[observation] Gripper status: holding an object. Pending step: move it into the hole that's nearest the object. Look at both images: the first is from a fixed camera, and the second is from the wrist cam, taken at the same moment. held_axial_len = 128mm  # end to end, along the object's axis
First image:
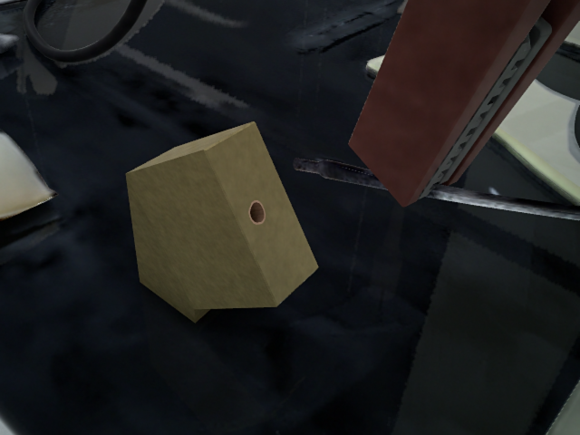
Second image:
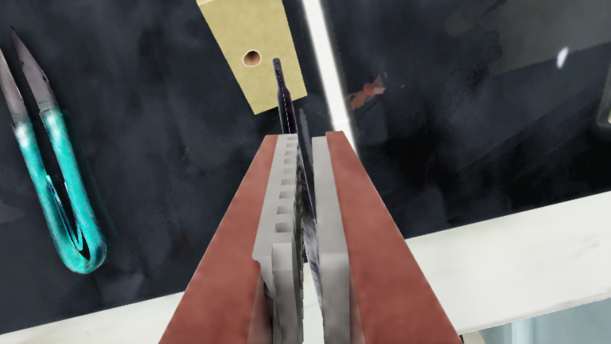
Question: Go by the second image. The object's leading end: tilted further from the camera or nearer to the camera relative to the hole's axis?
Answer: nearer

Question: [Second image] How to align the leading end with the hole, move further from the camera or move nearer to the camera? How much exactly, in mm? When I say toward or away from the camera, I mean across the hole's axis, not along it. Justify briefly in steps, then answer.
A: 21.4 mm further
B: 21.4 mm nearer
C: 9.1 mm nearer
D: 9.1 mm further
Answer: The second image: leading end at [275, 60], hole at [252, 58]
The first image: leading end at [295, 163], hole at [257, 212]
Let g be the gap along the axis, d the offset away from the second image's camera, and s the offset to the right in the second image
s ≈ 6.0 mm
In the second image it looks 2.1 mm out along the axis: 0.66 g + 0.75 d - 0.03 s = 2.1
In the first image it looks -10.4 mm across the axis (down is positive): 0.95 d - 0.3 s = -10.4
Solving: g = 13.7 mm, d = -9.1 mm
Final answer: D

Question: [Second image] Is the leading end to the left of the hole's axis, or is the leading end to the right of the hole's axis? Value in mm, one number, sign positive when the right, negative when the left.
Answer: +6.0
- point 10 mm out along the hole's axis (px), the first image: [284, 207]
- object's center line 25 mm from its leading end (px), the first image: [375, 177]
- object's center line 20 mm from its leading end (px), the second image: [292, 132]
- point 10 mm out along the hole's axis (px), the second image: [259, 82]
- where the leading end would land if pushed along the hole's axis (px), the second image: [263, 26]
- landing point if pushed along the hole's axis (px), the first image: [258, 172]
